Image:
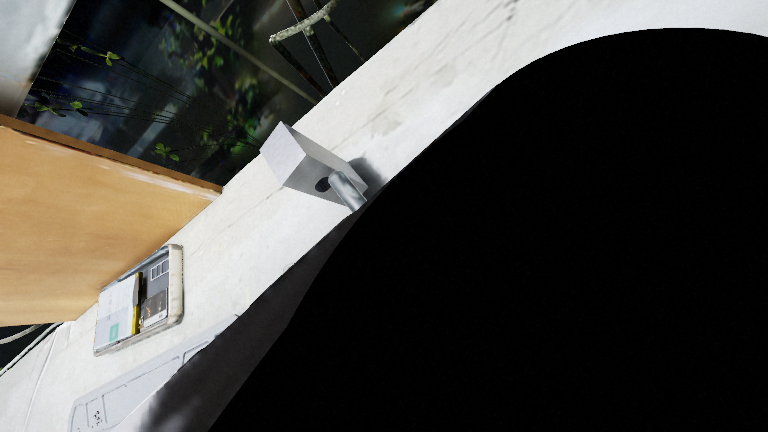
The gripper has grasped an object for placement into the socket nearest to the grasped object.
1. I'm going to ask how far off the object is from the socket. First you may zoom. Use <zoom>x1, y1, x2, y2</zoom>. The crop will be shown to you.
<zoom>290, 130, 390, 230</zoom>
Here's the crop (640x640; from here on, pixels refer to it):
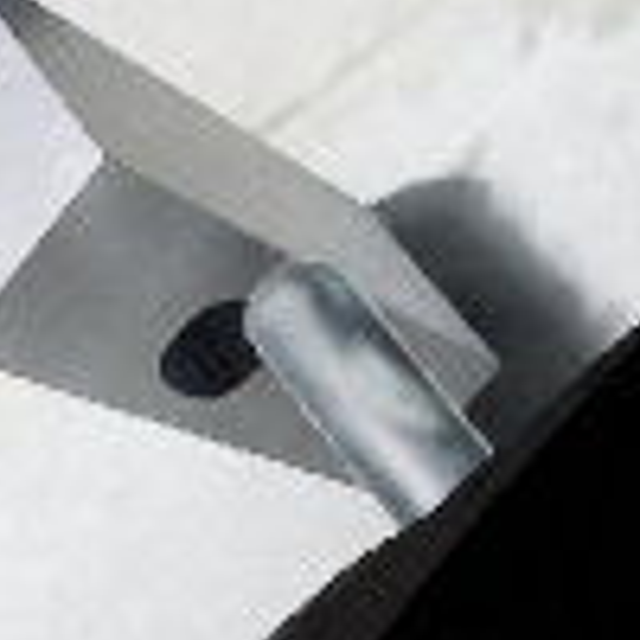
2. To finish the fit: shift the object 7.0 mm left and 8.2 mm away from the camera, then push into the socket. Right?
No. Swing the object's tail end 14 deg toward the camera, pivoting on its leading end. Then make that move, and guide it straight in.
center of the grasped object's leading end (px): [282, 285]
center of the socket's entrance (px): [220, 350]
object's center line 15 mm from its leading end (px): [398, 431]
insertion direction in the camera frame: [-0.58, -0.70, 0.43]
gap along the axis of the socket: 5.3 mm
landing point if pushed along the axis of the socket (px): [249, 243]
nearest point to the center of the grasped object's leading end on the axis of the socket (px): [251, 392]
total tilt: 14 deg
